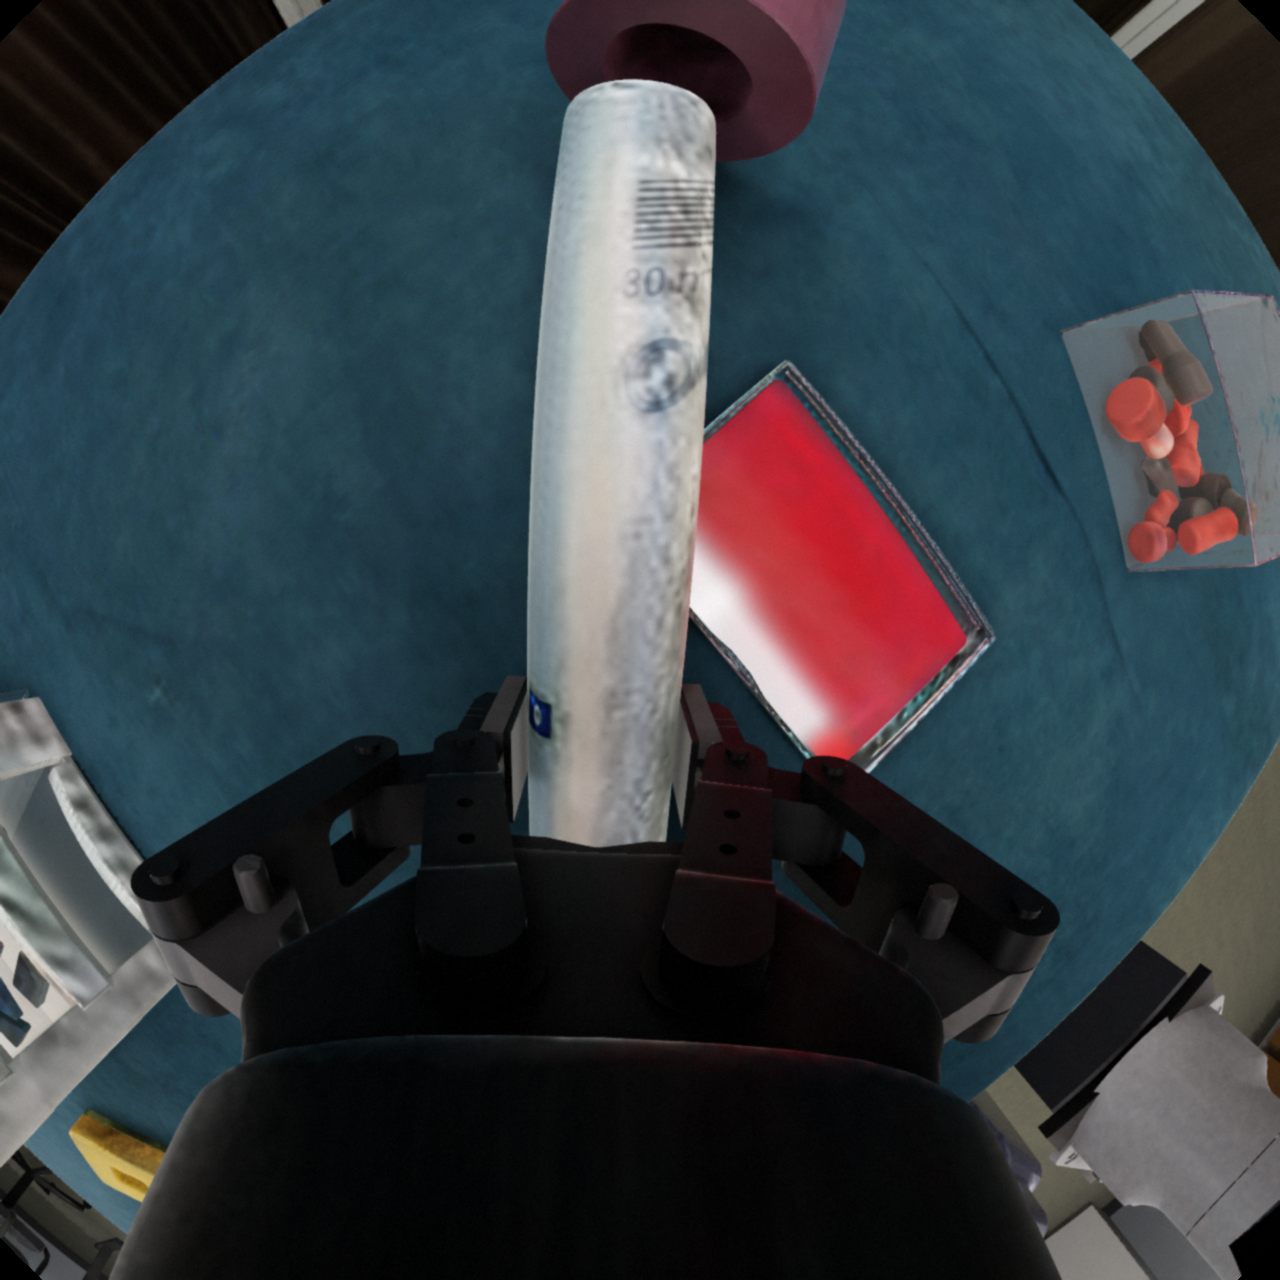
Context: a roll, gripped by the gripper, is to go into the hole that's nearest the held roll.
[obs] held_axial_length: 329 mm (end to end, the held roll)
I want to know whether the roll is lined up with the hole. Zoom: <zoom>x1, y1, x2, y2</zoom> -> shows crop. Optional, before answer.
<zoom>170, 0, 910, 740</zoom>
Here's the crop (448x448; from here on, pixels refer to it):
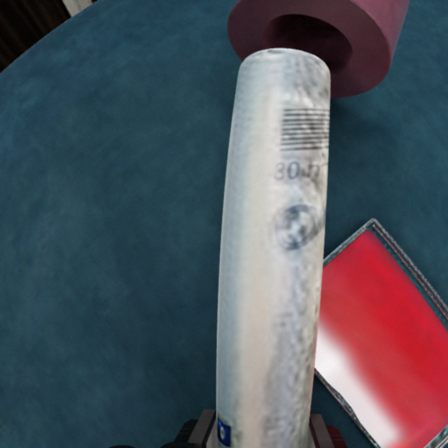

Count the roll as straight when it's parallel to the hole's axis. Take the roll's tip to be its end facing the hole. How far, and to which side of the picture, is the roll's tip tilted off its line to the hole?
16° to the left

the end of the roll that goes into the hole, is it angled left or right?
left

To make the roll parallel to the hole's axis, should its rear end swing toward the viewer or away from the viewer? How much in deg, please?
Toward, 8 deg

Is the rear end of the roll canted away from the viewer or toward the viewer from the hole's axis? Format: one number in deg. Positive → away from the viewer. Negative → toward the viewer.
8
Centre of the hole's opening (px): (306, 47)
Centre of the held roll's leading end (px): (284, 69)
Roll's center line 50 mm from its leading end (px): (276, 180)
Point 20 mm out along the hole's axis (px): (291, 76)
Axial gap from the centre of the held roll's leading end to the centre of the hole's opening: 16.2 mm
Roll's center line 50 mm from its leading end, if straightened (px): (240, 165)
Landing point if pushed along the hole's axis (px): (297, 46)
